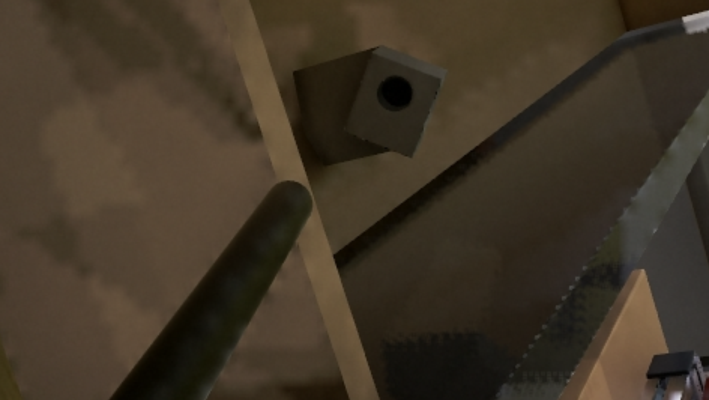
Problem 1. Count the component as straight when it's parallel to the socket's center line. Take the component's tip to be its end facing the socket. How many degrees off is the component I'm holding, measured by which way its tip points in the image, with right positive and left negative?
-3°

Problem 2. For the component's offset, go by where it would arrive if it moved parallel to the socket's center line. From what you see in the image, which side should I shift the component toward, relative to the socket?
The left

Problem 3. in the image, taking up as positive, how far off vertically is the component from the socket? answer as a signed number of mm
+2.7 mm
